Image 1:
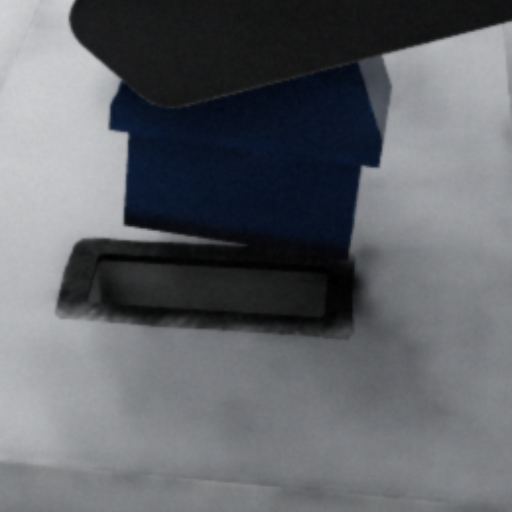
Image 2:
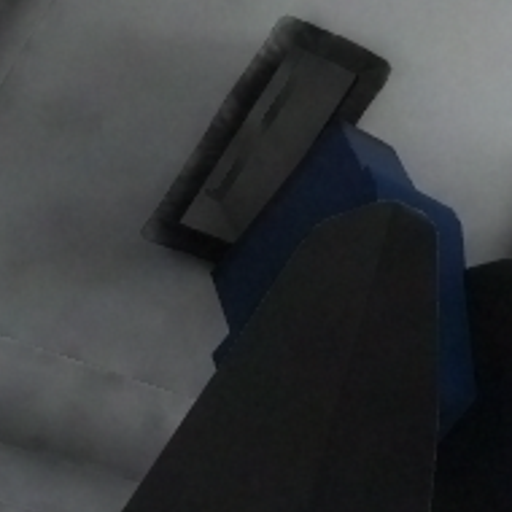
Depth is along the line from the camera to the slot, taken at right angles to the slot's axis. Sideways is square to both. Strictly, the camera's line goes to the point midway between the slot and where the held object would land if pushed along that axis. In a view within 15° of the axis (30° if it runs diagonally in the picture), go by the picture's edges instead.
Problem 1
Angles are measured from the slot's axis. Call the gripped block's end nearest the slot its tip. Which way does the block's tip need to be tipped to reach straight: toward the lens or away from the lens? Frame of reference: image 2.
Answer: Away from the lens, by 2°.

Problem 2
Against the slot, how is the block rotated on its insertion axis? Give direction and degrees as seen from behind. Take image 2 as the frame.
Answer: Clockwise 3°

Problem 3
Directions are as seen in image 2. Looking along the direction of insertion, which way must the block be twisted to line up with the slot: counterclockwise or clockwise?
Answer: counterclockwise

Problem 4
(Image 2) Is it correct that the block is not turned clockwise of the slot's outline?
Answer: No

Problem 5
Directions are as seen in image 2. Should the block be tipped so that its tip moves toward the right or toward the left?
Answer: Its tip should move toward the left.

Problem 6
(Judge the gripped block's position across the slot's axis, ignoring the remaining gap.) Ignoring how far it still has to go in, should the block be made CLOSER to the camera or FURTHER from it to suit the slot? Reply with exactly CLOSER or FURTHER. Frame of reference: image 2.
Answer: CLOSER

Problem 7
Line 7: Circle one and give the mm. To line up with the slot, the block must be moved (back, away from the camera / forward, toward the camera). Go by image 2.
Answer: Forward, toward the camera, 4.2 mm
